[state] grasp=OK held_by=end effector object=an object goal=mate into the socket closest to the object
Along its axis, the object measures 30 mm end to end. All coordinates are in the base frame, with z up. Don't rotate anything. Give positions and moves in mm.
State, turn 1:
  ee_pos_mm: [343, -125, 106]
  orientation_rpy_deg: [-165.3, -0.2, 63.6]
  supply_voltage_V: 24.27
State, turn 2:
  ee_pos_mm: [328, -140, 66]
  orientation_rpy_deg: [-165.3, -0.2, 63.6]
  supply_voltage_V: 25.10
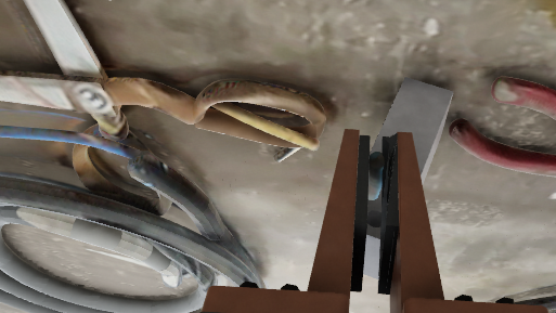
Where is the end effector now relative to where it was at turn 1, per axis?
[-15, -15, -40]
